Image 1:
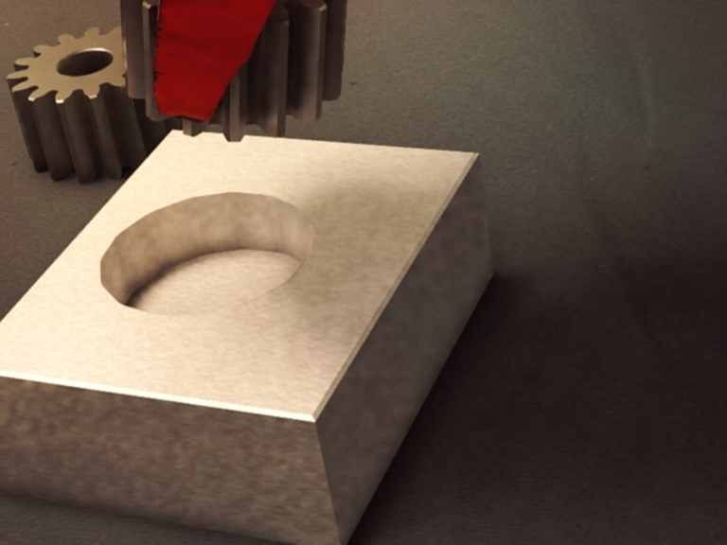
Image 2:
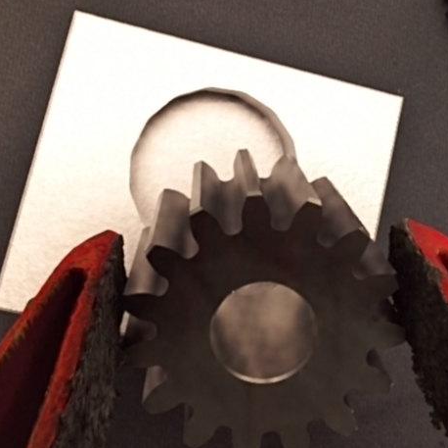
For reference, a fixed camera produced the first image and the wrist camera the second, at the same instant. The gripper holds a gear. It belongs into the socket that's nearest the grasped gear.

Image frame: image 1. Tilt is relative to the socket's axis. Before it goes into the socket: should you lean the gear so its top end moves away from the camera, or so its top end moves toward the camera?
away
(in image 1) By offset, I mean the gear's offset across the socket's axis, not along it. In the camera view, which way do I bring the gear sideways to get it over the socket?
To the left
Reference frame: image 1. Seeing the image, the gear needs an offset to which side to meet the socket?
The left
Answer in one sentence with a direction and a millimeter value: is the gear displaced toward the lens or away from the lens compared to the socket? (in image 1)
It is displaced 2.5 mm toward the lens.
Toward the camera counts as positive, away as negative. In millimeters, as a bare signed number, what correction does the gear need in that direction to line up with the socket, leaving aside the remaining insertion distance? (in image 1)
-2.5
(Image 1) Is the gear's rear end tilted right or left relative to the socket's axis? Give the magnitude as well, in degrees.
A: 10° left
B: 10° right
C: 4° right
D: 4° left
B
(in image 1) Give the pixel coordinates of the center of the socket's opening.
[206, 250]
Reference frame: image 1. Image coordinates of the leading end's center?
[233, 76]
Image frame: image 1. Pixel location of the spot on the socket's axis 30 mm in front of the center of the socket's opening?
[176, 125]
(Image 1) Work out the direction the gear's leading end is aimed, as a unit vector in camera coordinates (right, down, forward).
[-0.06, 0.74, 0.67]
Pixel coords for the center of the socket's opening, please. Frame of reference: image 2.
[215, 172]
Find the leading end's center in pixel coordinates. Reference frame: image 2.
[250, 256]
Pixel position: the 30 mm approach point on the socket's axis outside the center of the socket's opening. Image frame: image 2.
[234, 183]
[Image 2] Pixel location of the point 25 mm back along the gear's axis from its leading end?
[263, 331]
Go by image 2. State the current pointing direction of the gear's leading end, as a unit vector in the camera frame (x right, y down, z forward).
[-0.02, -0.12, 0.99]
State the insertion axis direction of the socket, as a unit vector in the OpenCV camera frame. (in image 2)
[-0.13, 0.10, 0.99]
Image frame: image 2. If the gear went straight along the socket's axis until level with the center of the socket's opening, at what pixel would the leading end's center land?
[222, 223]
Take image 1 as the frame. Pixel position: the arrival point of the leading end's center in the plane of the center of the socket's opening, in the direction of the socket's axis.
[268, 243]
